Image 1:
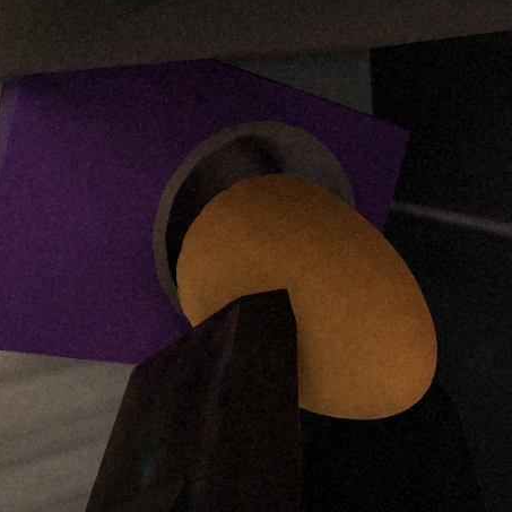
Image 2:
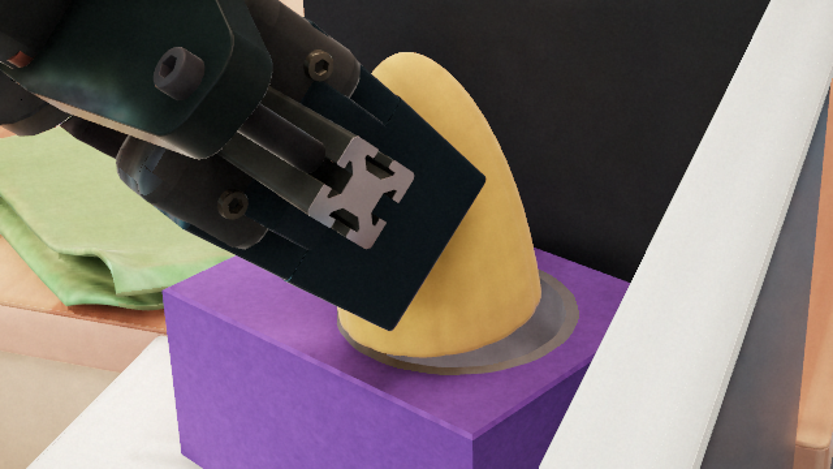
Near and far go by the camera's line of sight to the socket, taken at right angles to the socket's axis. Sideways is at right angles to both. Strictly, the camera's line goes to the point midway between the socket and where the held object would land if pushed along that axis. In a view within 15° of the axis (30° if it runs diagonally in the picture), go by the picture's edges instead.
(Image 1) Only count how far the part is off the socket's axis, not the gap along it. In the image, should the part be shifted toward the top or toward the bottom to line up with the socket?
Toward the top

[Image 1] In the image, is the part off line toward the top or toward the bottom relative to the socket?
Toward the bottom

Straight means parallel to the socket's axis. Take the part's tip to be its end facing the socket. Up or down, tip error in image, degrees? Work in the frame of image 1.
Up 6°

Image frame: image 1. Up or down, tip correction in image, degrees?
Down 6°

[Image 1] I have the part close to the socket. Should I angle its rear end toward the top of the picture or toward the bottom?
Top
